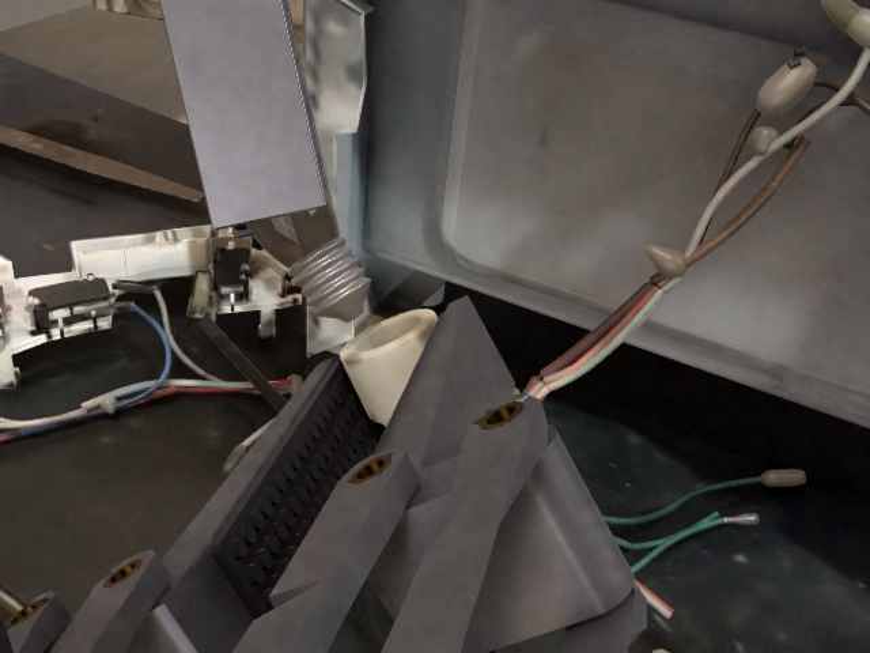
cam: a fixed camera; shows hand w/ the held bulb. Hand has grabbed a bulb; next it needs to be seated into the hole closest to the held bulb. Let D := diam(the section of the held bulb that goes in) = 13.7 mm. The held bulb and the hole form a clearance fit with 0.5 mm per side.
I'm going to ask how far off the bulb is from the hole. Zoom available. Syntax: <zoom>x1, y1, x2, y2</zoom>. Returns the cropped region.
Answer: <zoom>220, 140, 470, 390</zoom>
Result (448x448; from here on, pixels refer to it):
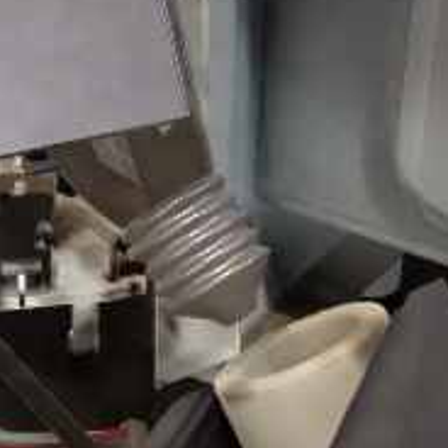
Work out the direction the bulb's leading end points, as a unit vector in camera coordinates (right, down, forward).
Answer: [0.53, 0.85, 0.06]
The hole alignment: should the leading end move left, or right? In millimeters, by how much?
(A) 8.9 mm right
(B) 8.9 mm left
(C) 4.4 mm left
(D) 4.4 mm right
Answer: D
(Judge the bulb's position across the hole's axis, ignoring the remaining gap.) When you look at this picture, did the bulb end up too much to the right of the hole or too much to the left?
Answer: left
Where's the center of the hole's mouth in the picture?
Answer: (297, 344)
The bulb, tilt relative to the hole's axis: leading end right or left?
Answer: Right
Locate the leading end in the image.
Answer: (243, 319)
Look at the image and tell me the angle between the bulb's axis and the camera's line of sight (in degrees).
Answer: 89
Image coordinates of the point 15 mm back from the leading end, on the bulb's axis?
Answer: (172, 207)
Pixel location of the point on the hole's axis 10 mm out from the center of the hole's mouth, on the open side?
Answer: (261, 266)
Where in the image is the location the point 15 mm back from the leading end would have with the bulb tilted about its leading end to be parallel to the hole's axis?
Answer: (186, 201)
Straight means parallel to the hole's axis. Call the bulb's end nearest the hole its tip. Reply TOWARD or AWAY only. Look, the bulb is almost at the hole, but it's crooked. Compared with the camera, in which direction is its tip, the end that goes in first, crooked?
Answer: TOWARD
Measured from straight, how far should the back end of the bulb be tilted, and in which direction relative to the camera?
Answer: 12°, toward the camera
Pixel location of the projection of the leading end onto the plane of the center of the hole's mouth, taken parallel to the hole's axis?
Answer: (261, 359)
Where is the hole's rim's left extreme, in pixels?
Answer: (236, 372)
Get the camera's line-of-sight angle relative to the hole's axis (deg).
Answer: 75
